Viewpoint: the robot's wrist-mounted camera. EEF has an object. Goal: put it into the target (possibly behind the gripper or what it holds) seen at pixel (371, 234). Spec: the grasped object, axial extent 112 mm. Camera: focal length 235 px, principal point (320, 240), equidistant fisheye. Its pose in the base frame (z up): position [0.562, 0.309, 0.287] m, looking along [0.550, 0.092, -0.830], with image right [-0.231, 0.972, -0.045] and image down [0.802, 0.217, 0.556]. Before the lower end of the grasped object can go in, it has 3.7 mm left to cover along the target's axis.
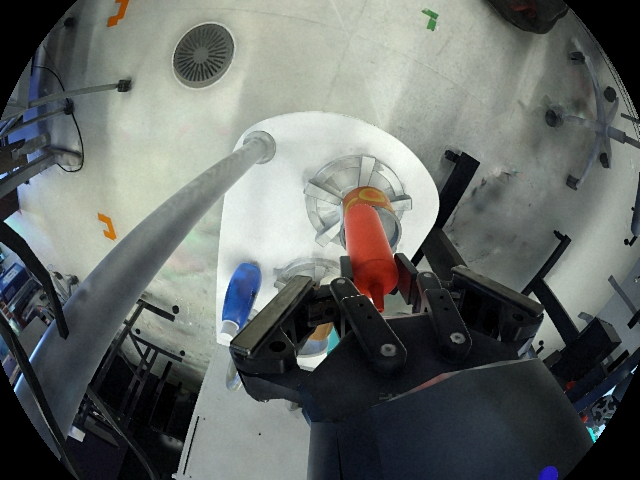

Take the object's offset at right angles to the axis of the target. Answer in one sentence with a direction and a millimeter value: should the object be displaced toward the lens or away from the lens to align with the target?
It should be displaced 22.7 mm away from the lens.

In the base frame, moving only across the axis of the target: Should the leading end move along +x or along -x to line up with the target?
+x

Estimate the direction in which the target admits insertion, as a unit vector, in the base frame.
[0.00, 0.00, -1.00]

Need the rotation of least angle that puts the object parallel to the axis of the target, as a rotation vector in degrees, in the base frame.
[0, 0, 0]

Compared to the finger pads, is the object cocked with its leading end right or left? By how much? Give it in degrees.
1° right
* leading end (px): (361, 219)
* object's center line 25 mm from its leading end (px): (364, 233)
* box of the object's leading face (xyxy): [344, 203, 378, 234]
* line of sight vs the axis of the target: 34°
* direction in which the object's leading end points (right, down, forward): [0.04, -0.56, 0.83]
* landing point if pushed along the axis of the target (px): (361, 217)
